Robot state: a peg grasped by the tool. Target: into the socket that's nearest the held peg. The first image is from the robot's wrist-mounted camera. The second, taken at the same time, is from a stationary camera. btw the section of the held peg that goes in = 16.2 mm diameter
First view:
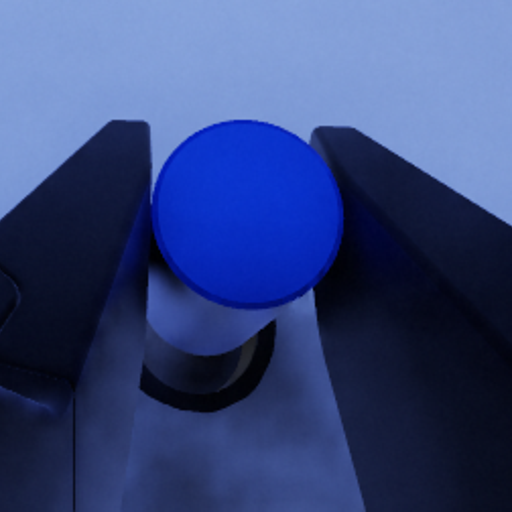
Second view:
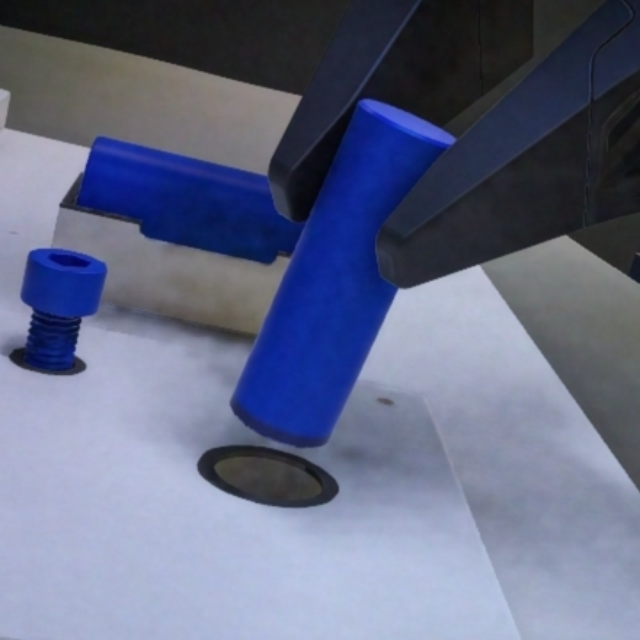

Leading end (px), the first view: (203, 289)
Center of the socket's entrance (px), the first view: (195, 326)
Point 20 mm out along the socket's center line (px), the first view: (233, 301)
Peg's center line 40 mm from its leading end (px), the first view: (234, 230)
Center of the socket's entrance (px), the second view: (269, 475)
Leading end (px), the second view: (279, 421)
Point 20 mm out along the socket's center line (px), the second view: (299, 355)
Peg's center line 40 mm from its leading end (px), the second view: (384, 184)
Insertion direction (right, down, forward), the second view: [-0.27, 0.94, 0.21]
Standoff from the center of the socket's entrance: 10.2 mm
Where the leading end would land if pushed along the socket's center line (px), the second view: (263, 482)
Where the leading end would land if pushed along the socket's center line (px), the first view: (186, 303)
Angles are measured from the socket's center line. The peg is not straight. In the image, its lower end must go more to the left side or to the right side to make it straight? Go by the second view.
right
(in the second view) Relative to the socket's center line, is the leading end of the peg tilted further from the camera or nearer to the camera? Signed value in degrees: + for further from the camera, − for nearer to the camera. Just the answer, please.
+2
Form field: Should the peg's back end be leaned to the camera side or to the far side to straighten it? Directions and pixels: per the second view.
The back end should be leaned 2° to the far side.
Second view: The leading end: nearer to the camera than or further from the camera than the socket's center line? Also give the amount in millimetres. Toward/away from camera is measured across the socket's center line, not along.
Nearer, 3.2 mm
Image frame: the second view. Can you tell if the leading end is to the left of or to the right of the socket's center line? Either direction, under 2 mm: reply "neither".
neither
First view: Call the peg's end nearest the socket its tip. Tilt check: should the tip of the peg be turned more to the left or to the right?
left
